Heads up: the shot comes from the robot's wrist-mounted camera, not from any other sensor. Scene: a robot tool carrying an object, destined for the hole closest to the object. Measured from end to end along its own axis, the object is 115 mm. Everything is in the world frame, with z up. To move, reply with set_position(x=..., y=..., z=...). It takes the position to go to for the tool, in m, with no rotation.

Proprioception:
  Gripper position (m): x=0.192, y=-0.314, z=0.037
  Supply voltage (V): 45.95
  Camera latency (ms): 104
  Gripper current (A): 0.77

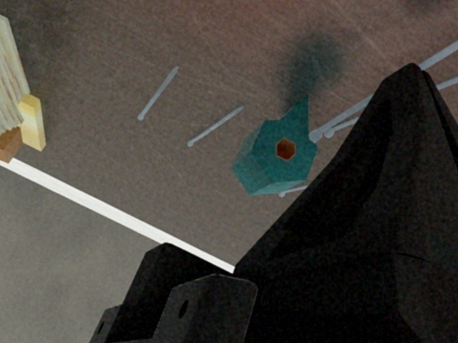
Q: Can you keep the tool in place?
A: set_position(x=0.192, y=-0.314, z=0.037)
